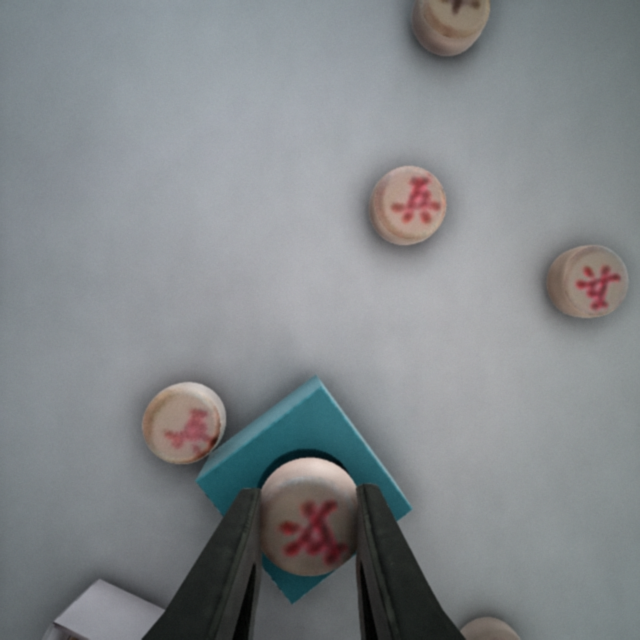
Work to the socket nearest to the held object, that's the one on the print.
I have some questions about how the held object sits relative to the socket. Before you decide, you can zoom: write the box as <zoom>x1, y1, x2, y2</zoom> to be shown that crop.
<zoom>170, 350, 390, 570</zoom>
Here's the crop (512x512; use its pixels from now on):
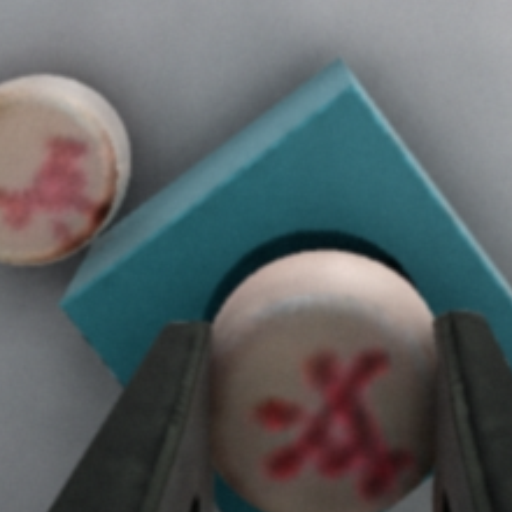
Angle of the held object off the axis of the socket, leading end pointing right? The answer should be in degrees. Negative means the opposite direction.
5
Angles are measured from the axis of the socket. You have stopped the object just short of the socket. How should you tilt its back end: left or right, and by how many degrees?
Right, 5°
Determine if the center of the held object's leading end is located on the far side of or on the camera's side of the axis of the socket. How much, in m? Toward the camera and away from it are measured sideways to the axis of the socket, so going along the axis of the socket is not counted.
Camera's side, 0.007 m
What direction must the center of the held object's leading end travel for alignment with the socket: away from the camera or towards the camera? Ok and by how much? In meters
Away, 0.007 m
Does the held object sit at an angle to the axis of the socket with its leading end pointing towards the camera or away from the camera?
Towards
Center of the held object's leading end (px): [325, 356]
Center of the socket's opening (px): [314, 344]
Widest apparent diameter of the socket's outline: 235 px
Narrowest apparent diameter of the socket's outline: 224 px
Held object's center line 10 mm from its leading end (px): [323, 415]
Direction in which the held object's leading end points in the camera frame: [-0.01, -0.10, 0.99]
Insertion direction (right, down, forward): [-0.08, -0.01, 1.00]
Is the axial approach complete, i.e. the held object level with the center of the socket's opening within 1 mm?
No
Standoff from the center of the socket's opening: 0.017 m
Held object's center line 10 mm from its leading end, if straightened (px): [331, 406]
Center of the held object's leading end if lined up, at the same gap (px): [321, 415]
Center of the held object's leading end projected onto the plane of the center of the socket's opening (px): [318, 293]
